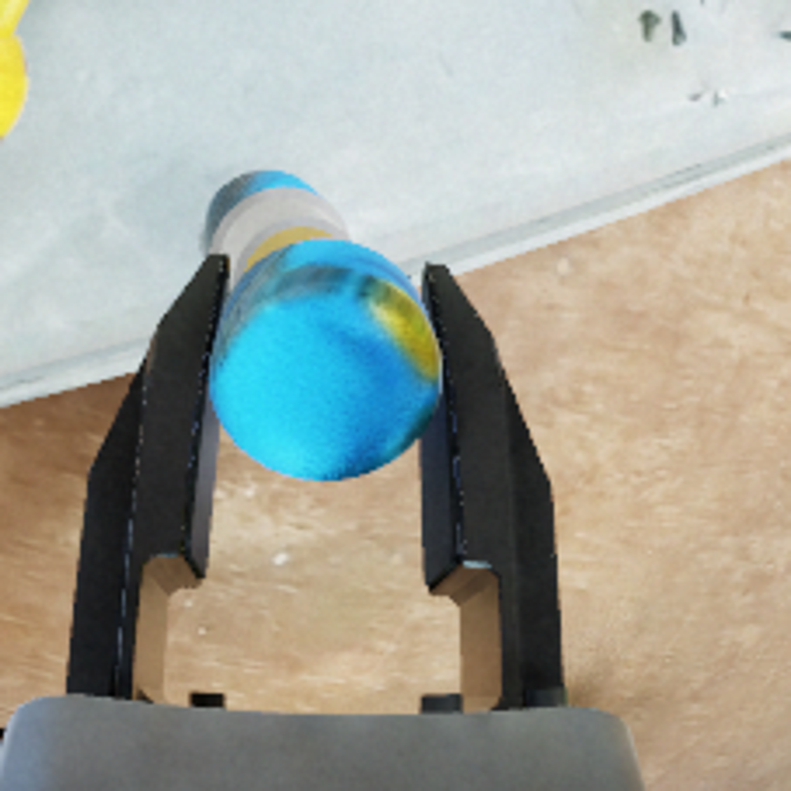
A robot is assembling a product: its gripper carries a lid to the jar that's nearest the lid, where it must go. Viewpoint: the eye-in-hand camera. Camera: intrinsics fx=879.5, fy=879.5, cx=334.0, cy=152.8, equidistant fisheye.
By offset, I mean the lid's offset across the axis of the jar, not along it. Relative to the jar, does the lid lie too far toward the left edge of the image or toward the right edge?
It lies too far toward the left edge.
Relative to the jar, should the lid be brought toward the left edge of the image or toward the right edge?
It should be brought toward the right edge.
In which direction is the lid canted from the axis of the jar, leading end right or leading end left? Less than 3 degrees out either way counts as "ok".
right
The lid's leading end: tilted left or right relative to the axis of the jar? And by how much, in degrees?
right, 14 degrees
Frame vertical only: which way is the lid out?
Toward the top
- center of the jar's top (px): (299, 282)
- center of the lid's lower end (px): (324, 337)
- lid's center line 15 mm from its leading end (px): (325, 376)
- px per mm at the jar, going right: 4.9
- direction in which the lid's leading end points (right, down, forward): [-0.03, -0.17, 0.98]
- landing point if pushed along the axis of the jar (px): (278, 270)
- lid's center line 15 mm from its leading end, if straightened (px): (350, 375)
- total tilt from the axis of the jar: 14 degrees
